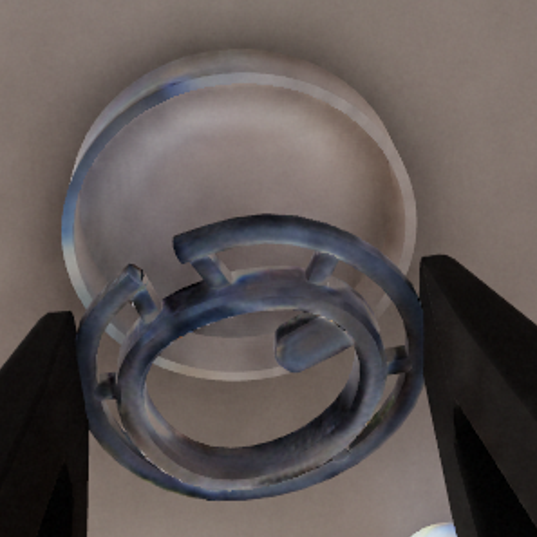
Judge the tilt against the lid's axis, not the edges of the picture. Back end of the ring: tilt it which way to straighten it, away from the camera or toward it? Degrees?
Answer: Toward the camera, 7°
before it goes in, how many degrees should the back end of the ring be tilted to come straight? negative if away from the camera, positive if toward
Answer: +7°
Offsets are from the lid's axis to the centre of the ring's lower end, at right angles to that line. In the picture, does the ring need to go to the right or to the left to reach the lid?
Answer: It needs to go to the right.
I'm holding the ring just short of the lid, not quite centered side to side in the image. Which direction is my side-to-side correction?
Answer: Rightward.
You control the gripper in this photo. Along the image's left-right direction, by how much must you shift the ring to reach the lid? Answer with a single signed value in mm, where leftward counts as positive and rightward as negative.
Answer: -1 mm
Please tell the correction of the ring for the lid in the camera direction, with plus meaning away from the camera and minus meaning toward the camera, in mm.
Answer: +2 mm
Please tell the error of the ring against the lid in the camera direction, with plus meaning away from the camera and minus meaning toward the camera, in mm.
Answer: -2 mm
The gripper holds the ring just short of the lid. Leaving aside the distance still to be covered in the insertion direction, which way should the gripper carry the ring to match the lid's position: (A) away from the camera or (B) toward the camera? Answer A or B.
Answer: A
